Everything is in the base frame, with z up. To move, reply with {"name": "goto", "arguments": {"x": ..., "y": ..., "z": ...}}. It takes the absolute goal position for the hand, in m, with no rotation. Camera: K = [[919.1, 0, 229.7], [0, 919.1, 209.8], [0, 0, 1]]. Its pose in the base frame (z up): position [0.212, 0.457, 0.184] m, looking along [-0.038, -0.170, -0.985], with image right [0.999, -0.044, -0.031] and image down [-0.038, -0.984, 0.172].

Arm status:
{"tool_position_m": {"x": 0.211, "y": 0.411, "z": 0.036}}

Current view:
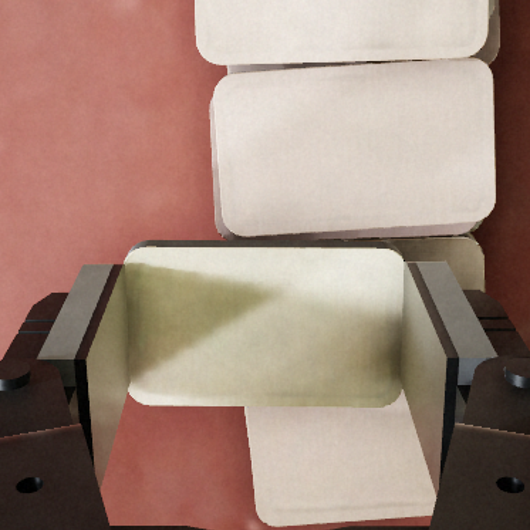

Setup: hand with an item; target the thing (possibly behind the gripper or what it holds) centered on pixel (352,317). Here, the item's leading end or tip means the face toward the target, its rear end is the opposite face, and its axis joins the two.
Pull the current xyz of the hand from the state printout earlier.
{"x": 0.211, "y": 0.411, "z": 0.036}
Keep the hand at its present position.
{"name": "goto", "arguments": {"x": 0.211, "y": 0.411, "z": 0.036}}
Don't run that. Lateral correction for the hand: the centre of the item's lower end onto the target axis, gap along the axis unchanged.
{"name": "goto", "arguments": {"x": 0.227, "y": 0.408, "z": 0.036}}
